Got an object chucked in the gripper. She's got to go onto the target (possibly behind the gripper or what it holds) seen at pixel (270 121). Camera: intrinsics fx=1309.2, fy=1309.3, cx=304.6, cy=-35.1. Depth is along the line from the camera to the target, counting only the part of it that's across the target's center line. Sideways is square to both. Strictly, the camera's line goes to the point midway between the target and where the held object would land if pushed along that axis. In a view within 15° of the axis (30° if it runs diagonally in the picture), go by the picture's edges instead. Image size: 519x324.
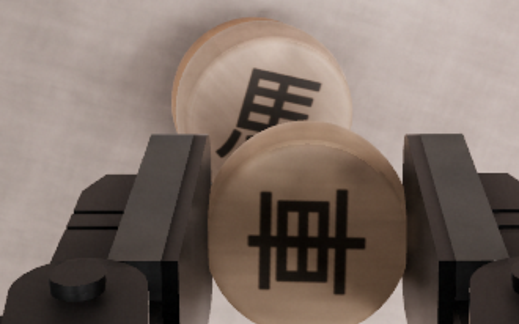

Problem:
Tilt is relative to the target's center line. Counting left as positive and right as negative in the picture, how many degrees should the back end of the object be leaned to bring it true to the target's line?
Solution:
-9°
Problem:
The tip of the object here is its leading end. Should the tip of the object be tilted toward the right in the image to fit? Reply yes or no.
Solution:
no
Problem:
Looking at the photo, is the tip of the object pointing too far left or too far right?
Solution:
It's pointing too far right.
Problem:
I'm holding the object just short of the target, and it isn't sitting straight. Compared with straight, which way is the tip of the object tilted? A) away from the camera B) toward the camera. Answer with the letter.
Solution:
A
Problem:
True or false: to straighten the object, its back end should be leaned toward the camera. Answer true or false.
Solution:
false
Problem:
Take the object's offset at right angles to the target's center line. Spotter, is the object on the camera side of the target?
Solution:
No
